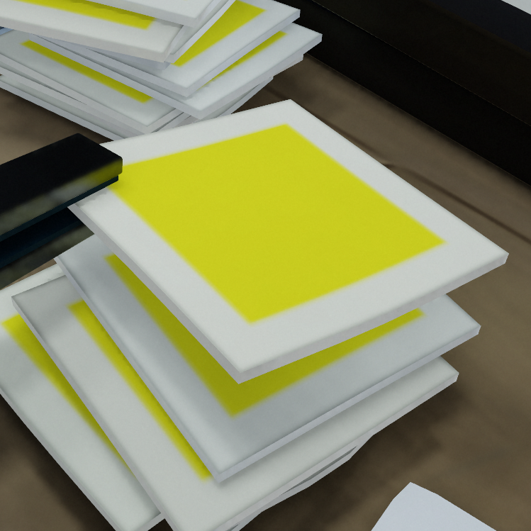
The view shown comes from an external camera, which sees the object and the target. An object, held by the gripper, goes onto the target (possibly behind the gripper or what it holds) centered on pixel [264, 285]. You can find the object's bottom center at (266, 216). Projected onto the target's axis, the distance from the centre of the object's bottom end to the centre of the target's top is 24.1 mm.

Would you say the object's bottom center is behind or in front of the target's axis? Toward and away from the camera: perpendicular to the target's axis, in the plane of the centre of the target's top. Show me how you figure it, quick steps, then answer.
Bottom at (266, 216), target at (264, 285)
Gap along the axis ≈ 24.1 mm
Pushed straight on, it lands at (261, 272)
Its miss has a component of 12.5 px away from the viewer
Scale that way ≈ 2.09 px/mm
Offset = 12.5 / 2.09 = 6.0 mm
Final answer: behind
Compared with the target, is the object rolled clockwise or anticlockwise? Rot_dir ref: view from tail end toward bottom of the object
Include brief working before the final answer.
Across its bottom, its midline runs from (120, 269) to (381, 174)
Matched to the target, that would run from (115, 264) to (386, 178)
So it's rolled about 3° anticlockwise
Final answer: anticlockwise
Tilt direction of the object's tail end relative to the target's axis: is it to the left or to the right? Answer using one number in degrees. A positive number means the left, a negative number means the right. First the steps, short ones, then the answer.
Bottom at (266, 216)
10 mm back along its center line: (270, 190)
If it were straight, that would be at (268, 191)
The difference has a component of 1.7 px to the right
At about 3.28 px/mm, that's 1.7 / 3.28 = 0.5 mm
Its tail end leans asin(0.5 / 10) = 3° that way, so its bottom points to the left
Final answer: -3
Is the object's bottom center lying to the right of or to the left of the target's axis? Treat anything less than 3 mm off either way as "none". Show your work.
Bottom at (266, 216), target at (264, 285)
Gap along the axis ≈ 24.1 mm
Pushed straight on, it lands at (261, 272)
Its miss has a component of 4.3 px to the left
Scale that way ≈ 3.03 px/mm
Offset = 4.3 / 3.03 = 1.4 mm
Final answer: none
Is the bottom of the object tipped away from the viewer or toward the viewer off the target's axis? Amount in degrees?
toward, 4 degrees
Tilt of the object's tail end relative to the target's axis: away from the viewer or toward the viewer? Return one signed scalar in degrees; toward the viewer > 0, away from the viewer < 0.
-4
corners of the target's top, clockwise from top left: (49, 247), (294, 159), (485, 324), (218, 475)
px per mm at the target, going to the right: 3.1
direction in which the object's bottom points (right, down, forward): [-0.15, 0.77, 0.62]
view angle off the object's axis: 54 degrees
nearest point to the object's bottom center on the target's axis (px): (269, 229)
